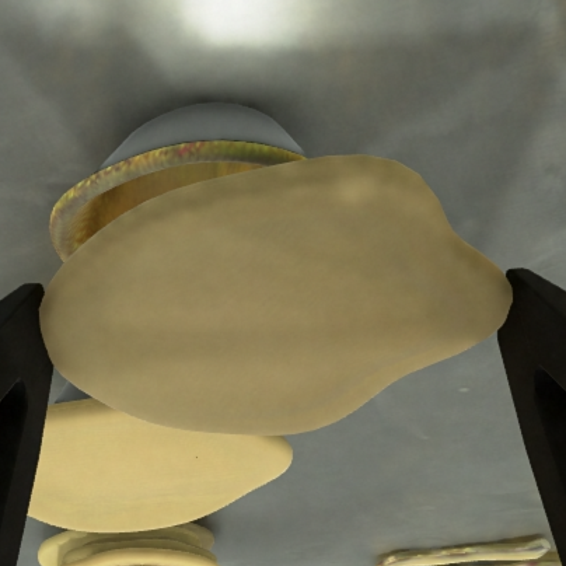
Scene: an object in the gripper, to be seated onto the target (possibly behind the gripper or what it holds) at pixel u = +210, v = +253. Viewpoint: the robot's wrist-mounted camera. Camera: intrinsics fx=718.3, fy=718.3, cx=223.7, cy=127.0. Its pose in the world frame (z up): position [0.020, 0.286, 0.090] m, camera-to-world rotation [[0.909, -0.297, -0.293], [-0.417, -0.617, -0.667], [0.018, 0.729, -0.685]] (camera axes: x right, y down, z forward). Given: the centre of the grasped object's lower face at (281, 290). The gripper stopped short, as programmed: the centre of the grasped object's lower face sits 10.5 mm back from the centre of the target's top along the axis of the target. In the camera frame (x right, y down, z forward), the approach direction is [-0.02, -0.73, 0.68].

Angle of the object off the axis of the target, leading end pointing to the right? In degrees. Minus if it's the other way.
1
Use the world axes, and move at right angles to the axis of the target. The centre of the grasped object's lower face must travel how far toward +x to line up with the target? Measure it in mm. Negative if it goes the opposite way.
-12.4
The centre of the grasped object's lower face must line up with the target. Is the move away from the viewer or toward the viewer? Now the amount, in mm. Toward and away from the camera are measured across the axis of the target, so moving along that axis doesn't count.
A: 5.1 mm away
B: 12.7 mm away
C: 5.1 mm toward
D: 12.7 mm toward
A
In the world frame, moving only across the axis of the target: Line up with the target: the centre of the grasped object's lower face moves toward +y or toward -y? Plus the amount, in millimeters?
-y, 0.4 mm
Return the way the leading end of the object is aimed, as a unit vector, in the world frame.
[0.01, -0.03, -1.00]
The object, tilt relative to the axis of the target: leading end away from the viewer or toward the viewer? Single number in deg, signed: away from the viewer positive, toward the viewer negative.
1
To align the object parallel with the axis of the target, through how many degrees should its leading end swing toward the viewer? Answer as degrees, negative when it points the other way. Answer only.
1
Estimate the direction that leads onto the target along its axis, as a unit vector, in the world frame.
[0.00, 0.00, -1.00]
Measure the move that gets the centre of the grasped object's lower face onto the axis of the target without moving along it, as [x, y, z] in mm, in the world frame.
[-12.4, -0.4, 0.0]
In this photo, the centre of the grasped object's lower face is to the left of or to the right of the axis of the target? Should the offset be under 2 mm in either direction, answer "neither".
right
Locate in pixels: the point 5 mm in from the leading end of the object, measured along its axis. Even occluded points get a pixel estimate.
(282, 319)
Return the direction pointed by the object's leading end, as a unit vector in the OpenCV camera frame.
[0.00, -0.72, 0.70]
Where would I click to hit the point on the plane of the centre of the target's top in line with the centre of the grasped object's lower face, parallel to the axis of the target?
(276, 234)
